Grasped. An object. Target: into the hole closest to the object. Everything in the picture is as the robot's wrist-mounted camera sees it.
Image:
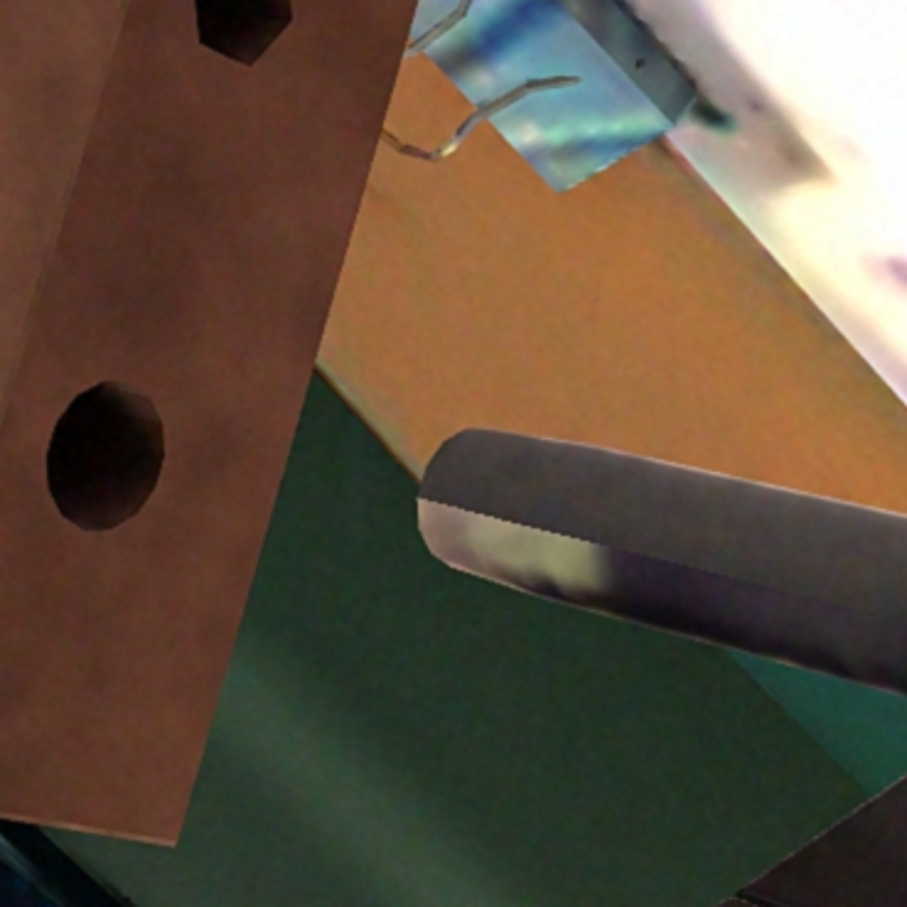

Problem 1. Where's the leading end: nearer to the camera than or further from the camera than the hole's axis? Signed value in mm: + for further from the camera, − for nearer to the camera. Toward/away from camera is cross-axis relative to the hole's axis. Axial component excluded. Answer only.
3.2
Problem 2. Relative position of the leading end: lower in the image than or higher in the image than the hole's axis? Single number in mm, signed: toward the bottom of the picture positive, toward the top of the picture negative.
-3.6
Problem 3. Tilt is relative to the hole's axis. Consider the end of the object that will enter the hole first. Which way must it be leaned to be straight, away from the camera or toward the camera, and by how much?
Toward the camera, 4.5°
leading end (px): [457, 494]
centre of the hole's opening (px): [106, 456]
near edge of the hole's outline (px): [48, 441]
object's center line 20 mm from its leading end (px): [677, 548]
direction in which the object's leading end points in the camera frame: [-0.64, -0.08, 0.76]
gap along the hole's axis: 32.4 mm
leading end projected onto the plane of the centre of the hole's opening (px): [149, 418]
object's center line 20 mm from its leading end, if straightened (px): [692, 552]
